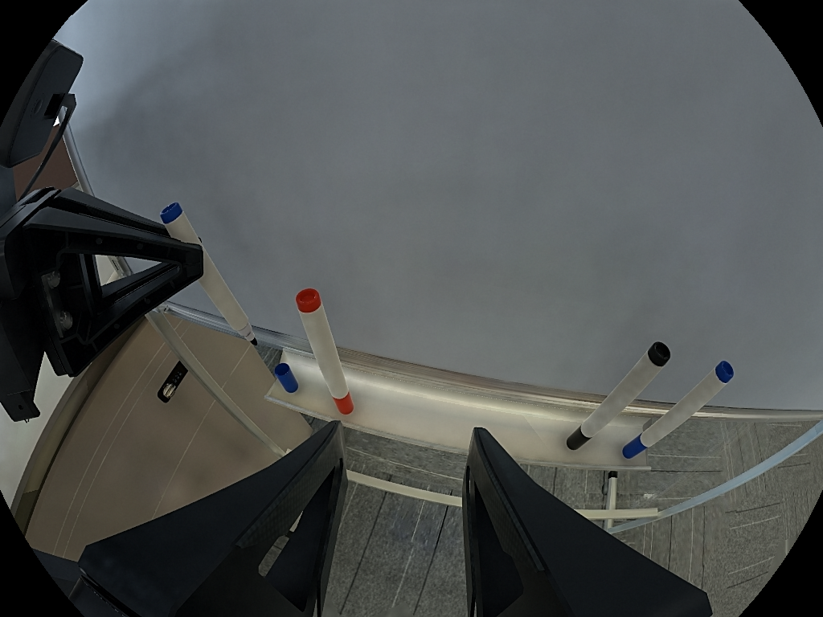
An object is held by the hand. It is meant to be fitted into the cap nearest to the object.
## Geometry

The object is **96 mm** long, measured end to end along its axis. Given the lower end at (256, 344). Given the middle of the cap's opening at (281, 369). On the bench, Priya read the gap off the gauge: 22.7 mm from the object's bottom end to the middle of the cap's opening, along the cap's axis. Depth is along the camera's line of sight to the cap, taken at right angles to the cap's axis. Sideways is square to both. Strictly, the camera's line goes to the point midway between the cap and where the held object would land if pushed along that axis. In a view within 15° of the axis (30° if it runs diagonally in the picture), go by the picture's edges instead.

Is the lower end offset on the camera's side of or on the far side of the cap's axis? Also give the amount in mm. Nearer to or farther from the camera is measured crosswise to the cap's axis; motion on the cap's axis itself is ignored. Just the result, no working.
far side, 8 mm
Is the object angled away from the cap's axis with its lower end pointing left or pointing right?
right
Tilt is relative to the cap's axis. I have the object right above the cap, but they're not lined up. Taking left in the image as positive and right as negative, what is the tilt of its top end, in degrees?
5°
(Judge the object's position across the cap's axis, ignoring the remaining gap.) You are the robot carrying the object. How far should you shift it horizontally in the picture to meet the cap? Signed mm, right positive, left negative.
+6 mm
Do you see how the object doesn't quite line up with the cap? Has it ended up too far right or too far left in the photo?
It's ended up too far left.
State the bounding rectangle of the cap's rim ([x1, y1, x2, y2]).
[275, 363, 288, 375]
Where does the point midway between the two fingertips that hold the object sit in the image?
(197, 254)
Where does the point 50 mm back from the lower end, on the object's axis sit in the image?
(213, 284)
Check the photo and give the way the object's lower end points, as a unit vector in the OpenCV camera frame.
[0.11, 0.67, 0.74]
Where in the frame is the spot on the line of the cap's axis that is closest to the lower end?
(269, 348)
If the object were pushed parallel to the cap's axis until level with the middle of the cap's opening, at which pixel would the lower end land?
(269, 365)
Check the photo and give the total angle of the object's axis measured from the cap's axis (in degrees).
6 degrees
